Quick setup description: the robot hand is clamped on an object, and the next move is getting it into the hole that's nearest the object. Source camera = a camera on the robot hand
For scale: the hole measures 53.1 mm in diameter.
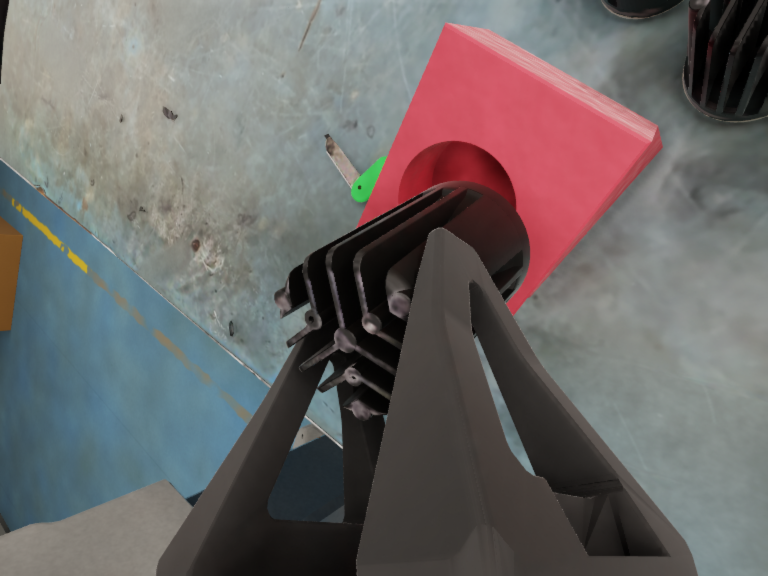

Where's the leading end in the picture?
(461, 249)
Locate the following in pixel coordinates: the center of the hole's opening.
(453, 206)
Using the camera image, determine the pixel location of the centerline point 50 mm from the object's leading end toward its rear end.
(395, 301)
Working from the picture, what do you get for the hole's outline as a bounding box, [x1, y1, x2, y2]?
[398, 140, 516, 264]
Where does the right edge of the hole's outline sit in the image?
(515, 215)
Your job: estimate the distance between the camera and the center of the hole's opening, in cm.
20.4 cm
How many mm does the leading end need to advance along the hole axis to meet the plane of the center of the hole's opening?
30.7 mm
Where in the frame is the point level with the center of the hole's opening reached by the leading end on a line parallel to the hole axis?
(488, 226)
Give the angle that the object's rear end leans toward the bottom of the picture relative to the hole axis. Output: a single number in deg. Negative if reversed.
-2
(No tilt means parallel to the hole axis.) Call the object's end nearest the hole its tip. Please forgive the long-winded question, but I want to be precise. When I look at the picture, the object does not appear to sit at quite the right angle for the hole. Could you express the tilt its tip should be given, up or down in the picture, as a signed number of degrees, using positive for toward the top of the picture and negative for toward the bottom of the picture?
+2°
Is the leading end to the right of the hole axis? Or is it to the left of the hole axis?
right
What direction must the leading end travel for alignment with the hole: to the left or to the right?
left
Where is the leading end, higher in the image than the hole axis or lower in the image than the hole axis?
lower
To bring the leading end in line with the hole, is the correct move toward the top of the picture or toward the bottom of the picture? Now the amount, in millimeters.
up, 6.2 mm
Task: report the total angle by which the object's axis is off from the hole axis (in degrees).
2°
